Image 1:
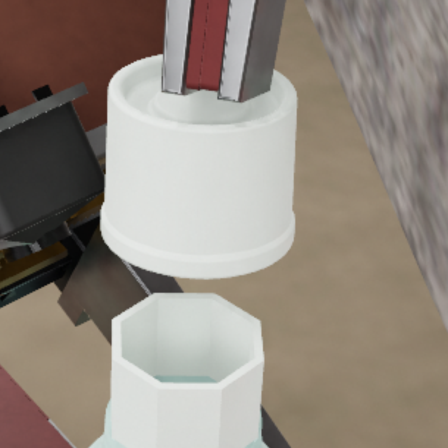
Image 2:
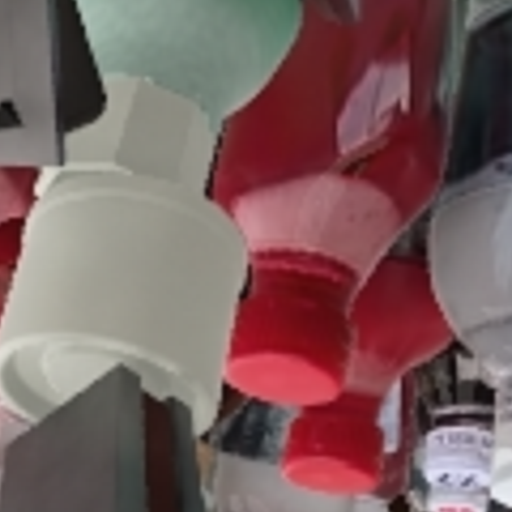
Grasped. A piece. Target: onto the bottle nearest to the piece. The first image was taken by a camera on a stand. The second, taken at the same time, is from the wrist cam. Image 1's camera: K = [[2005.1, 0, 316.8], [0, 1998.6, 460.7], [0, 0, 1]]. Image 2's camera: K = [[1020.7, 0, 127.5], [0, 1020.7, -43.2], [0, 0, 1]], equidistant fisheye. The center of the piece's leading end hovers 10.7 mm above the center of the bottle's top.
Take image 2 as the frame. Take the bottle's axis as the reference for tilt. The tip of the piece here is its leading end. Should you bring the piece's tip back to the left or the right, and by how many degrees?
The right, 2°

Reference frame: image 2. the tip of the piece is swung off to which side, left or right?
left

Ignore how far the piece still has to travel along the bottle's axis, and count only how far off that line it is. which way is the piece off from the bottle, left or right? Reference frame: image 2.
right

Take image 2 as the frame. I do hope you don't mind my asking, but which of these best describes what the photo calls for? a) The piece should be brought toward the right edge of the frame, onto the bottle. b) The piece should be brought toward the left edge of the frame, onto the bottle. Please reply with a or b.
b

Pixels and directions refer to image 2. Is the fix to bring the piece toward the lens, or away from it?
Away from the lens, 12 mm.

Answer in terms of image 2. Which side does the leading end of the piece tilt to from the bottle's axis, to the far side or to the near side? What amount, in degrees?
8° to the far side
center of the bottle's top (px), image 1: (187, 339)
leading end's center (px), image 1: (197, 237)
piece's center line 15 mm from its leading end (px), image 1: (200, 153)
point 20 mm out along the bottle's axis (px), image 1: (191, 239)
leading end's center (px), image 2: (138, 239)
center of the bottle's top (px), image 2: (113, 209)
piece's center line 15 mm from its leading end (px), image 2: (117, 327)
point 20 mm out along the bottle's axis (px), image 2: (77, 320)
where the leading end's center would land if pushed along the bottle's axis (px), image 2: (156, 178)
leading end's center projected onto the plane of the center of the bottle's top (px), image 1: (195, 289)

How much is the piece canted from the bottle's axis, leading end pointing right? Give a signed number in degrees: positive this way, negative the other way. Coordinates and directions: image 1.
0
